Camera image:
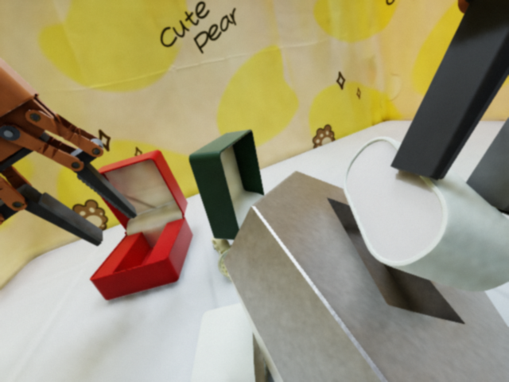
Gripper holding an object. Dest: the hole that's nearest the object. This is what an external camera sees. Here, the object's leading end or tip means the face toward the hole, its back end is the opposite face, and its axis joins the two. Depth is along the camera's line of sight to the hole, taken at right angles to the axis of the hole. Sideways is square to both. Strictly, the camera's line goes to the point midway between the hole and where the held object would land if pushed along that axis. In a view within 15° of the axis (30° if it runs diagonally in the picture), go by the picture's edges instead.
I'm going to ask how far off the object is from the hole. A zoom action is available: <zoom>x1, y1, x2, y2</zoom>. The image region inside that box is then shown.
<zoom>259, 110, 509, 360</zoom>
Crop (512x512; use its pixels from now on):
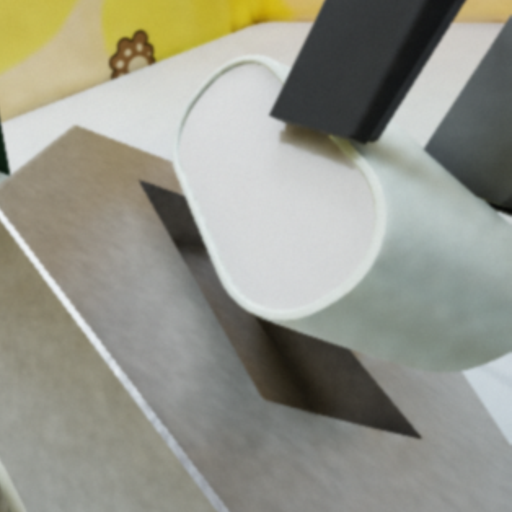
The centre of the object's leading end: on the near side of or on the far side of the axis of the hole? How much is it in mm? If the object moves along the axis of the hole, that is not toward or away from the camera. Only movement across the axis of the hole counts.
4 mm to the far side
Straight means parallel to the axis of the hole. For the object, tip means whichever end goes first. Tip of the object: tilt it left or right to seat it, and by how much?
Right by 7°
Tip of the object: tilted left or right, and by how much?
Left by 7°
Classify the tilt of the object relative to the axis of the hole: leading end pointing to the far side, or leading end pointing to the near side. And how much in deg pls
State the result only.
5° to the far side
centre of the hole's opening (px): [248, 280]
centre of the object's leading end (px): [255, 243]
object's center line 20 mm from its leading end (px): [315, 194]
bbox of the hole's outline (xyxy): [137, 178, 424, 441]
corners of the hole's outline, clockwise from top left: [137, 178], [240, 216], [424, 441], [263, 400]
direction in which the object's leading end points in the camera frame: [-0.40, 0.70, 0.59]
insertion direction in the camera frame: [-0.39, 0.79, 0.47]
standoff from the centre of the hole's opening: 8 mm
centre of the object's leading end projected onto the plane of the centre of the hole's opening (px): [235, 263]
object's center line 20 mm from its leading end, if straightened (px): [307, 186]
